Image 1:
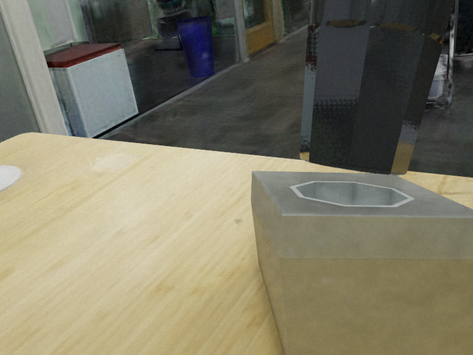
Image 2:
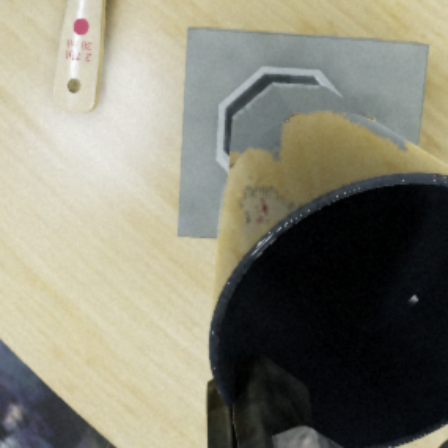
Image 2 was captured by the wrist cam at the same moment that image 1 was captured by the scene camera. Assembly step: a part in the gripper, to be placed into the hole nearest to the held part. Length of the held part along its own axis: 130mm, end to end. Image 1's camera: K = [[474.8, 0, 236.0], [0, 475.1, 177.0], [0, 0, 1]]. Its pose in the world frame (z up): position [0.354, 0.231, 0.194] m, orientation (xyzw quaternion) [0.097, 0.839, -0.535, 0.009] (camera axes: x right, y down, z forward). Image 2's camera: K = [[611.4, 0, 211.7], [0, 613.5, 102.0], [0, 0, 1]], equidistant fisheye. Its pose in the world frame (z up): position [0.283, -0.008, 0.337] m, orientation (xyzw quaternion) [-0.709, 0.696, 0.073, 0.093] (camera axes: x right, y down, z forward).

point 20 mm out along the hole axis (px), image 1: [353, 154]
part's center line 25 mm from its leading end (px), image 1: [359, 118]
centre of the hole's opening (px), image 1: [349, 192]
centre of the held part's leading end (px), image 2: [291, 142]
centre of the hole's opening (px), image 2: [286, 136]
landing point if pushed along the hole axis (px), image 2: [287, 135]
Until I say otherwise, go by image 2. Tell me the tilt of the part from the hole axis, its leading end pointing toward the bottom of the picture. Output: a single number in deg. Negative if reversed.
-6
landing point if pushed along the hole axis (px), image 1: [349, 192]
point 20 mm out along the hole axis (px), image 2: [292, 147]
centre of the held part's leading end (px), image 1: [351, 167]
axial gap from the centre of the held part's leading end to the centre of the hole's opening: 13.3 mm
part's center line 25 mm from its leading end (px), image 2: [302, 165]
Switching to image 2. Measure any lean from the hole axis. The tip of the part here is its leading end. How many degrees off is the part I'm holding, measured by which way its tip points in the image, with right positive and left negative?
-3°
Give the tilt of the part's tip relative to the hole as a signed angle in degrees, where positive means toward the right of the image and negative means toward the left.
-3°
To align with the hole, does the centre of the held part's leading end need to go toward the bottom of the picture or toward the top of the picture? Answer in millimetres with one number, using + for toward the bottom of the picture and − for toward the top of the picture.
0.3
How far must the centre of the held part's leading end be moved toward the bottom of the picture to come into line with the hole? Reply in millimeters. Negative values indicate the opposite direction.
0.3
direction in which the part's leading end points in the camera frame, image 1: [-0.13, 0.98, 0.12]
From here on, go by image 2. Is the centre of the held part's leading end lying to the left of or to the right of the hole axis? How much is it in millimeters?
0.5 mm right
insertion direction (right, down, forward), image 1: [-0.04, 0.98, 0.19]
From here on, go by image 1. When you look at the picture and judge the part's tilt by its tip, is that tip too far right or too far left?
The tip is too far left.
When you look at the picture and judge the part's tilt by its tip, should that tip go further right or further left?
The tip should go further right.
